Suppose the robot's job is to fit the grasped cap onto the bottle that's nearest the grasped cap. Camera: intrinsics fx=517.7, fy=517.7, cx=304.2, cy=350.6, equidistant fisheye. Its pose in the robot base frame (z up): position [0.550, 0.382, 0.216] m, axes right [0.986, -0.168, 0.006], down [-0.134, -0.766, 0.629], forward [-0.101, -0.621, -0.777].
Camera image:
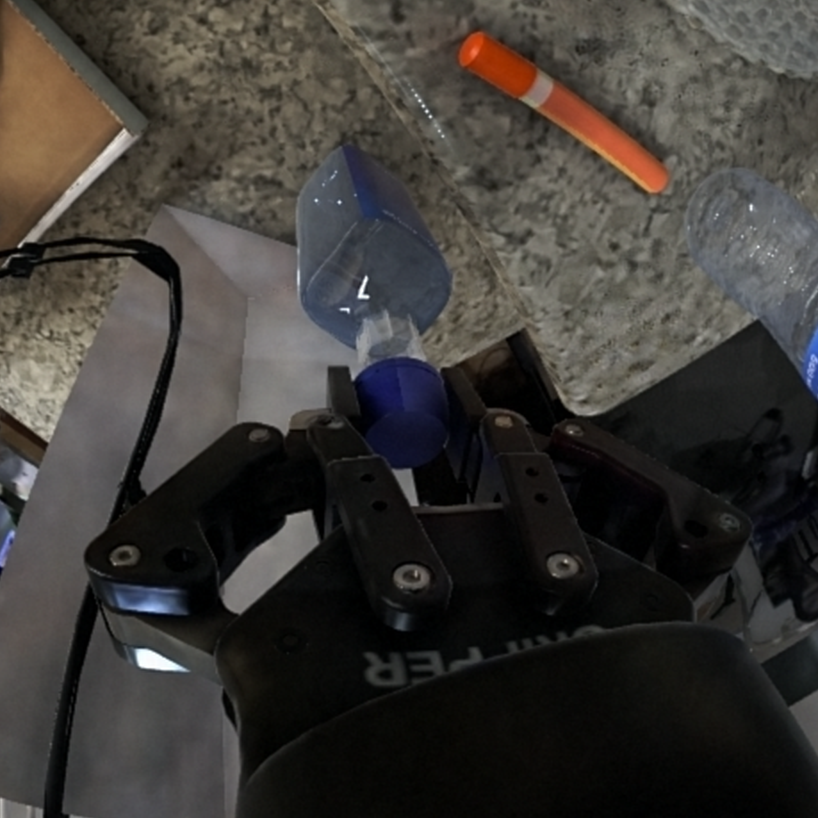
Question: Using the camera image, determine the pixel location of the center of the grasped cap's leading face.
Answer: (396, 393)
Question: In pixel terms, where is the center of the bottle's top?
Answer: (393, 361)
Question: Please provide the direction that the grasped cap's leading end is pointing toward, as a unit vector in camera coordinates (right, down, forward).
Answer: [0.01, -0.60, 0.80]
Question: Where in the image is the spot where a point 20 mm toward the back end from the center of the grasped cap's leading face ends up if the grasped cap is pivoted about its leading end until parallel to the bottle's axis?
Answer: (405, 440)
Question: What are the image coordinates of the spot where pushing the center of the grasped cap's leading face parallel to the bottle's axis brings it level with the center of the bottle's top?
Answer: (383, 333)
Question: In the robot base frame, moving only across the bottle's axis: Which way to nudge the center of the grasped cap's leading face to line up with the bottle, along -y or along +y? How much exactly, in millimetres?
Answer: -y, 14.2 mm
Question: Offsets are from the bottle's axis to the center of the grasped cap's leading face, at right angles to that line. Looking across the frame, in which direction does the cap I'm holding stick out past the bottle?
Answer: To the left.
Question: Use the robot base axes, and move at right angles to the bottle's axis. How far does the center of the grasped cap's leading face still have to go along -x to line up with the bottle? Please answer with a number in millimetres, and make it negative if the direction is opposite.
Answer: -2.7
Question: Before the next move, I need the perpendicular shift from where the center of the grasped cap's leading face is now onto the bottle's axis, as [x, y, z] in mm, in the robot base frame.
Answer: [2.7, -14.2, 0.0]
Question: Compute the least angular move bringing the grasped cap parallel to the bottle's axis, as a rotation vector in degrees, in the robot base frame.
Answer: [3, 0, 0]
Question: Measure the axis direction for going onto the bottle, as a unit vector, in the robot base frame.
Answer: [0.00, 0.00, -1.00]
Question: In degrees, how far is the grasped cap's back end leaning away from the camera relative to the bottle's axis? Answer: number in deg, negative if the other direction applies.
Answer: -3
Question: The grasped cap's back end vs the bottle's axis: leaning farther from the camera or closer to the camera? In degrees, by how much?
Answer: Closer, 3 degrees
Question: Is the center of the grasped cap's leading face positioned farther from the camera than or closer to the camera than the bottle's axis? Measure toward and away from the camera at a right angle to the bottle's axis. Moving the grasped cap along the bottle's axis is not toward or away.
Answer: Closer
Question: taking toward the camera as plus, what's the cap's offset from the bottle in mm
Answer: +14.4 mm
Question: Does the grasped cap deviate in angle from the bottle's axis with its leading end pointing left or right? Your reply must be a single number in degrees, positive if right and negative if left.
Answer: 0
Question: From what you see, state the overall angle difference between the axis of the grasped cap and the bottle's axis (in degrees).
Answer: 3 degrees
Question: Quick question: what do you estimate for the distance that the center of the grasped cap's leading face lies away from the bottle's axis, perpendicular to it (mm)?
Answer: 14.4 mm
